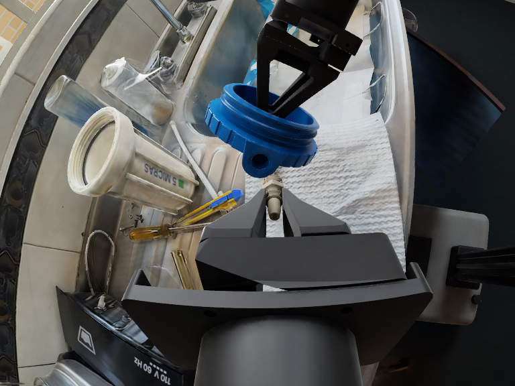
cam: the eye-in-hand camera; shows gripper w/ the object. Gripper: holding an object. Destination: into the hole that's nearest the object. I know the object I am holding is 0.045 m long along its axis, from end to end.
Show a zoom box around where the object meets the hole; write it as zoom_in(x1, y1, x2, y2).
zoom_in(200, 130, 320, 250)
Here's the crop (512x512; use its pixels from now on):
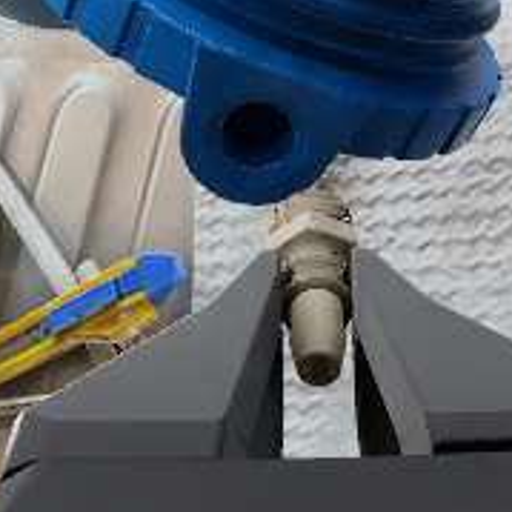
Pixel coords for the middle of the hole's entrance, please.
(257, 141)
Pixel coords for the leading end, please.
(312, 224)
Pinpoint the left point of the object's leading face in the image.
(273, 225)
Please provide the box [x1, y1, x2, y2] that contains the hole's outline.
[209, 98, 305, 182]
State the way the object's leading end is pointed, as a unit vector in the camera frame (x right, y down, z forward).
[0.03, -0.47, 0.88]
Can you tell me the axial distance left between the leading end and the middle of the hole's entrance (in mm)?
17.8
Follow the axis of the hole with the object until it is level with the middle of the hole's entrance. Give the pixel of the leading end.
(307, 170)
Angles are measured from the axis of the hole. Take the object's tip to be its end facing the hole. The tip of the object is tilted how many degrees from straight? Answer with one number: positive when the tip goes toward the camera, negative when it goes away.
-8°
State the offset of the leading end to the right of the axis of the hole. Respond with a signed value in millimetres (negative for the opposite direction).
+8.9
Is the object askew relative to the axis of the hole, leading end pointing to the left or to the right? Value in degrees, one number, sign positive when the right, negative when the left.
+1
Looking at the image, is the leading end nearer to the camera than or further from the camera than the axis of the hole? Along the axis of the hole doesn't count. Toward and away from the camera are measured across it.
further
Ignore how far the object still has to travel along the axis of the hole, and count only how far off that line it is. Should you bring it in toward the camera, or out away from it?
In toward the camera
